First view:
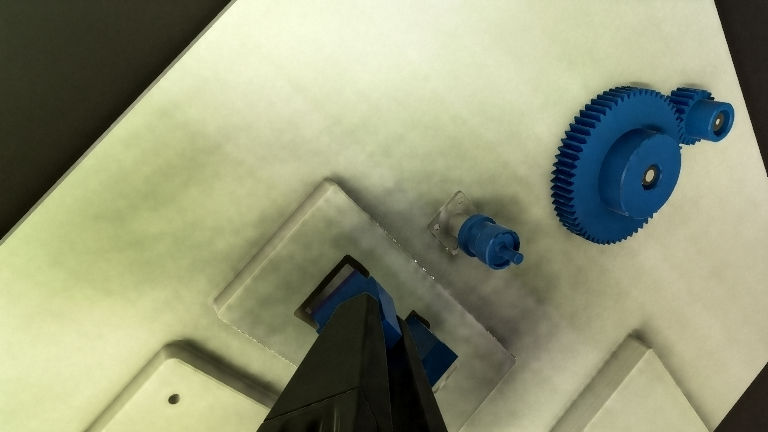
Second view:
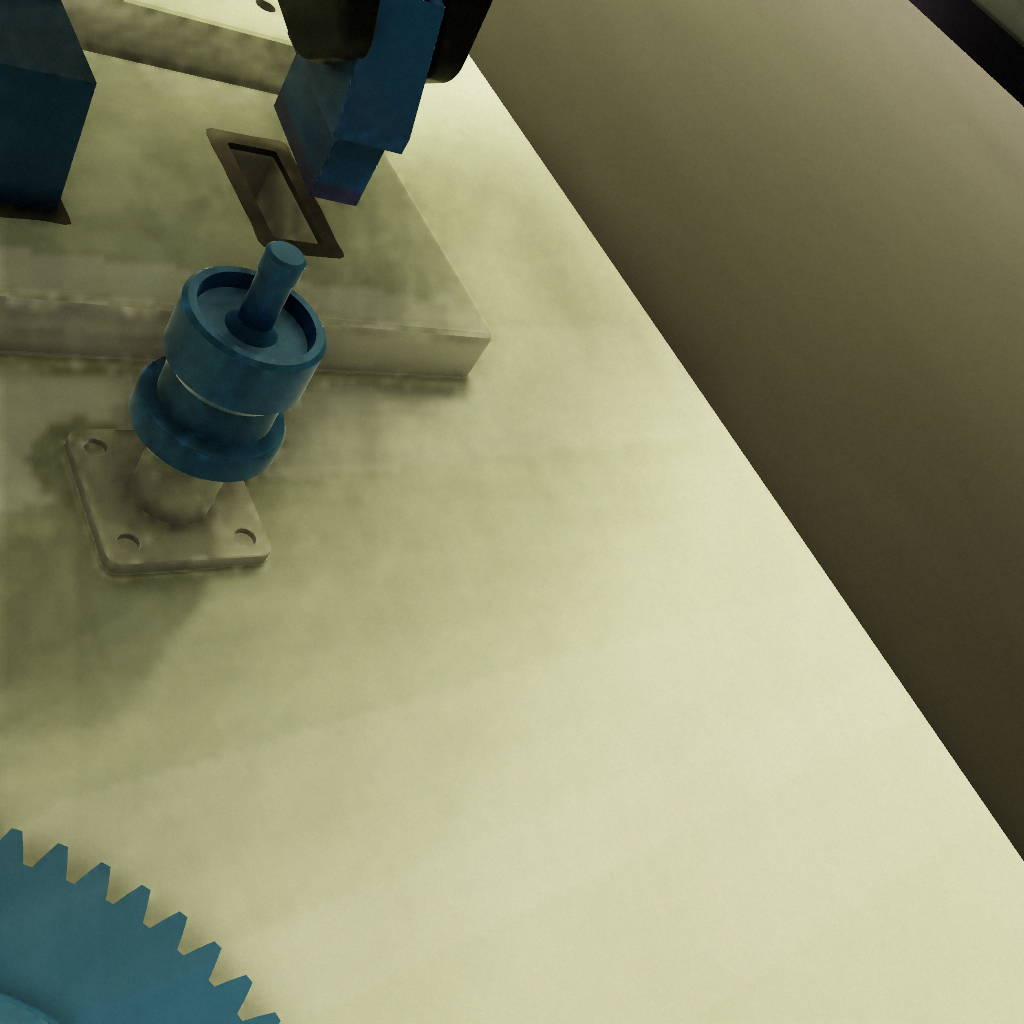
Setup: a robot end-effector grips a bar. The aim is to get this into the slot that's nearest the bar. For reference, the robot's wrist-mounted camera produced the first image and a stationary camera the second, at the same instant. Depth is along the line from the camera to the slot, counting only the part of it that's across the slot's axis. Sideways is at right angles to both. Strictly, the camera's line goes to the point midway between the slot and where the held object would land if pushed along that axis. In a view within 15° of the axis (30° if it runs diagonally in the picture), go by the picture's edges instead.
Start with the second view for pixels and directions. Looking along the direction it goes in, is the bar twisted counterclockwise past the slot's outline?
No.

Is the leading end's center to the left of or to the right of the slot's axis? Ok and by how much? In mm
right, 3 mm

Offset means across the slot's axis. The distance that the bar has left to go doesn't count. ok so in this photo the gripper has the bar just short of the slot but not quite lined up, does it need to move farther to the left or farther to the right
farther to the left

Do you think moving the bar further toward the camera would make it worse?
No

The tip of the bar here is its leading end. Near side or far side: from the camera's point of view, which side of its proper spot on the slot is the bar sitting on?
Far side

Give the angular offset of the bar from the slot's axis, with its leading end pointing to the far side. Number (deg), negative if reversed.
1

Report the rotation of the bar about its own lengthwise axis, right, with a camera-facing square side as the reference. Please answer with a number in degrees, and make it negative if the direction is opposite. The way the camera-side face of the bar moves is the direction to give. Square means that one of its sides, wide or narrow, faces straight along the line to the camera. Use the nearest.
29

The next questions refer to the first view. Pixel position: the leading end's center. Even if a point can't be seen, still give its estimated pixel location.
(339, 297)

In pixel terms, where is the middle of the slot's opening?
(333, 293)

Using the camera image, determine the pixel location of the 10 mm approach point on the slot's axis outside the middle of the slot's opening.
(346, 308)

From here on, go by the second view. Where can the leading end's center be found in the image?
(314, 154)

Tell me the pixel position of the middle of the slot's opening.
(274, 192)

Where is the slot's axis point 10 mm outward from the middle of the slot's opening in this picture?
(303, 129)

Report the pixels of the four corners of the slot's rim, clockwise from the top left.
(225, 141), (276, 151), (325, 244), (273, 237)

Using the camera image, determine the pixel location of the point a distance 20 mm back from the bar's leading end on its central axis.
(378, 18)

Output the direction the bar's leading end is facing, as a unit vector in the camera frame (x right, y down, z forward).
[-0.49, 0.62, 0.62]

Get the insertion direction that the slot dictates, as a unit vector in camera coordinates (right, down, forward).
[-0.49, 0.63, 0.61]

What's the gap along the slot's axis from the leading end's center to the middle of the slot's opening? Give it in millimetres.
7 mm

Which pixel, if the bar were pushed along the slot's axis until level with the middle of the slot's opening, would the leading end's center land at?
(293, 198)

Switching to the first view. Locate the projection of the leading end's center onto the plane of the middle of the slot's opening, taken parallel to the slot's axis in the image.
(329, 287)
